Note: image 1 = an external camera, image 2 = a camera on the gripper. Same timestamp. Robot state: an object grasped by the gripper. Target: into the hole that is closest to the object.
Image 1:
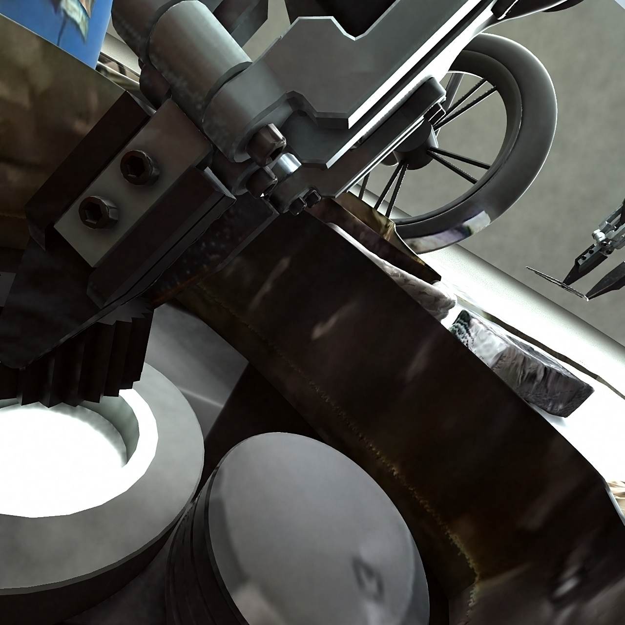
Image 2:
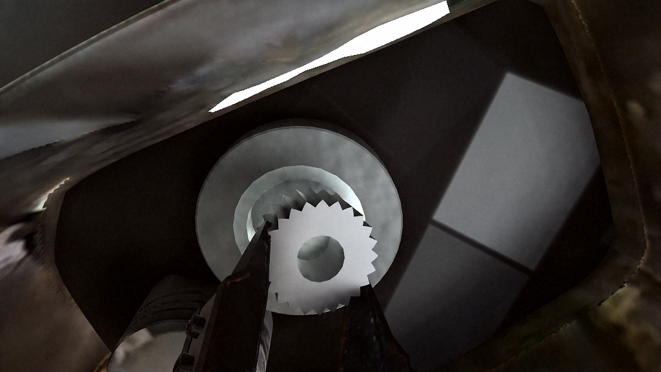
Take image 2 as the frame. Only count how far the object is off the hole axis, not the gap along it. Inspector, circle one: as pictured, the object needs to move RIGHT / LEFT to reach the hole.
Left

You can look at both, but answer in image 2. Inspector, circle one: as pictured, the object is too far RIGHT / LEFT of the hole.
Right

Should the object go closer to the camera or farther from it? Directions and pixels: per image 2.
Farther

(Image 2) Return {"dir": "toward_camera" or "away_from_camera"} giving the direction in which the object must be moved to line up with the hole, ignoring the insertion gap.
{"dir": "away_from_camera"}

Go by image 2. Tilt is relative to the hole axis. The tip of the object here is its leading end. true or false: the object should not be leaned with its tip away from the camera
true

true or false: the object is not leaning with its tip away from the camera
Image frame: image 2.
false

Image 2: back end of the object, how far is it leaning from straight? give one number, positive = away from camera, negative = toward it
-9°

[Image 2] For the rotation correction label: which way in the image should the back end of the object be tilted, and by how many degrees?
Left, 11°

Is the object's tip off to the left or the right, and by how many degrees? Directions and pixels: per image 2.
The left, 11°
